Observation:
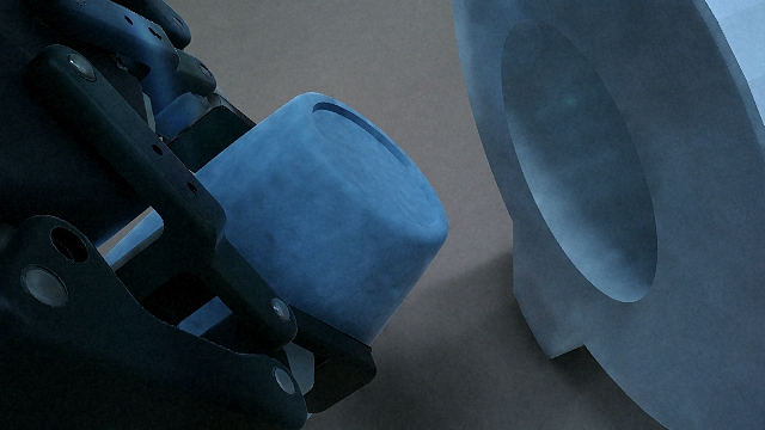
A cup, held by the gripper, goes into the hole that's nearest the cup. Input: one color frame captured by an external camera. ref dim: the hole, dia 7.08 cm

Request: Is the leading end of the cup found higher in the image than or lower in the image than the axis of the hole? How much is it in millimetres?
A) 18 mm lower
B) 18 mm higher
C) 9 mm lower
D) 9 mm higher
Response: B

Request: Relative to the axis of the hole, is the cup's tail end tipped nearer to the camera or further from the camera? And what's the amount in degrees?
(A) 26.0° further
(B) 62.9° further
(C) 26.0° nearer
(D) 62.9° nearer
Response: A

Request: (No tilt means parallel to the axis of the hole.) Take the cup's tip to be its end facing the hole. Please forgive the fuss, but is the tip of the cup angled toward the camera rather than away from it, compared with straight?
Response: Yes

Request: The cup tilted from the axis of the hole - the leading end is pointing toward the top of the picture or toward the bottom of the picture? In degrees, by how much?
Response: up, 22.1°

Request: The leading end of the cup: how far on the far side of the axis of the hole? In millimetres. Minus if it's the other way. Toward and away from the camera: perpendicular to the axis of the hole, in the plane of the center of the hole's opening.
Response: 16
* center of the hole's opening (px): (566, 164)
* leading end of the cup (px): (379, 161)
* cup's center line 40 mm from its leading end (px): (284, 259)
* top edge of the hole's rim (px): (513, 25)
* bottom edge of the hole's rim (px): (619, 301)
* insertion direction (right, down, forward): [0.93, -0.37, 0.07]
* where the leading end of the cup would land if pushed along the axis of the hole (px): (521, 106)
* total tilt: 33.6°
